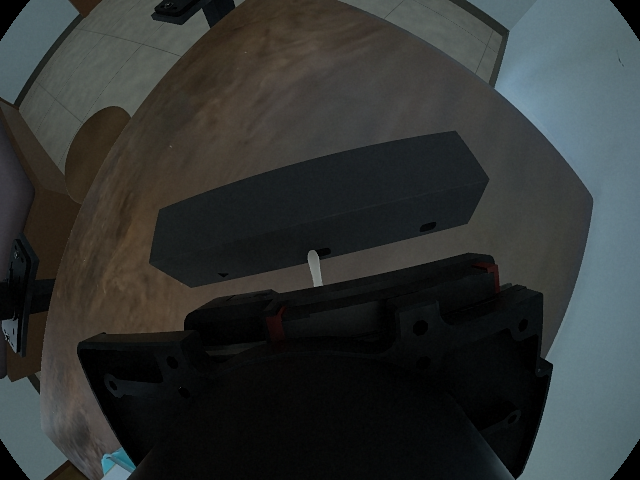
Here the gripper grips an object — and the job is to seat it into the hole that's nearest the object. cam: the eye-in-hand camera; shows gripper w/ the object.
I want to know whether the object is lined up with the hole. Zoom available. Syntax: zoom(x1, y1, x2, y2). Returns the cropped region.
zoom(260, 210, 360, 310)
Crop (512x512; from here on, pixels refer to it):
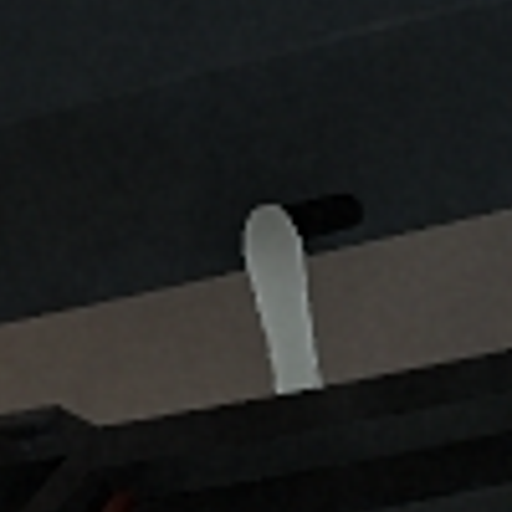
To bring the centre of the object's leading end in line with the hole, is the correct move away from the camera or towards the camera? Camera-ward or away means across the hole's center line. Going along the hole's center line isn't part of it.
away
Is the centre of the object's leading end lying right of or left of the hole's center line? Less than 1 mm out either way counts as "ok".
left
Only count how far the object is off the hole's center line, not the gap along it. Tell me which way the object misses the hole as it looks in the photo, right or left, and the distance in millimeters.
Left, 5.7 millimeters
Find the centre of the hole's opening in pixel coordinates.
[317, 218]
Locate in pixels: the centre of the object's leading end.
[265, 209]
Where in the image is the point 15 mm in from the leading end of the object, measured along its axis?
[289, 336]
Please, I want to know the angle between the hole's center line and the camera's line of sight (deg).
63°
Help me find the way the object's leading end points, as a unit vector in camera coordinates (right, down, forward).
[-0.18, -0.89, 0.41]
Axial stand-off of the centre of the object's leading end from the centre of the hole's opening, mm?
3.3 mm
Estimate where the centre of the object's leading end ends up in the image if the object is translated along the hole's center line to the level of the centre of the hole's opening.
[261, 184]
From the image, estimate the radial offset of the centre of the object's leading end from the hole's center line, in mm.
12.1 mm
